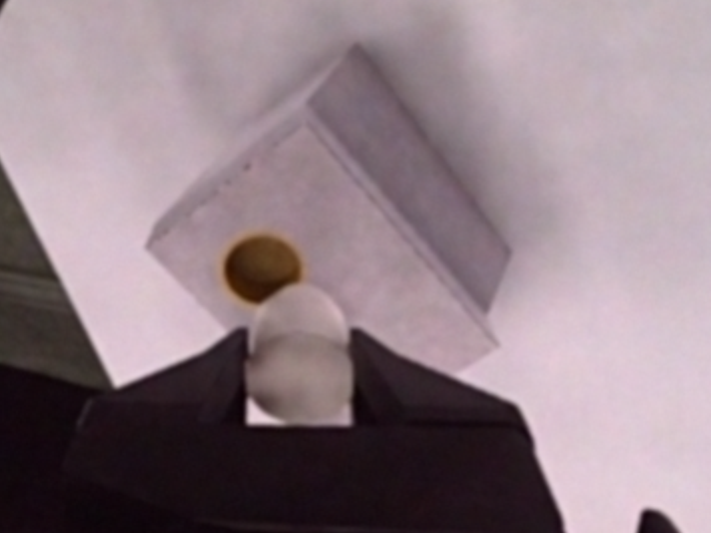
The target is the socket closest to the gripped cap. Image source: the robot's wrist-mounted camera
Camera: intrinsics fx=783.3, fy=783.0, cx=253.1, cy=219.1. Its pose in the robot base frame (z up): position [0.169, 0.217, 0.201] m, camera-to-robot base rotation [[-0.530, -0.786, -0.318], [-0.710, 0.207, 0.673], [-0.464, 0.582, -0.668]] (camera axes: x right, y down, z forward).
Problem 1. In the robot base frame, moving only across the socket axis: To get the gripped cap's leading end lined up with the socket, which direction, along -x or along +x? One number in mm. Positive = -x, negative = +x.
-2.8
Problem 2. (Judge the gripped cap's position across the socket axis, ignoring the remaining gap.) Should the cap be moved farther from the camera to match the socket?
Yes
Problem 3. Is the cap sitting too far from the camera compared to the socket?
No
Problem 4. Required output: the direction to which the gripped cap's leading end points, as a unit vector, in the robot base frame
[-0.01, 0.50, -0.87]
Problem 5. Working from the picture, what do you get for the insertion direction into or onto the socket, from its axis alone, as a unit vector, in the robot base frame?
[0.00, 0.50, -0.87]
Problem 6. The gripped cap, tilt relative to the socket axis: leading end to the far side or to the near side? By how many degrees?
1° to the far side
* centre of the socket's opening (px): (262, 271)
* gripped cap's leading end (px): (299, 323)
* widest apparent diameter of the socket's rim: 78 px
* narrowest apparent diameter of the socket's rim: 69 px
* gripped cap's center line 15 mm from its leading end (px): (299, 354)
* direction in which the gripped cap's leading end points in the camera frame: [0.05, -0.39, 0.92]
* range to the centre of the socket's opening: 25.0 cm
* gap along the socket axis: 37.7 mm
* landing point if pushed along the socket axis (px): (299, 261)
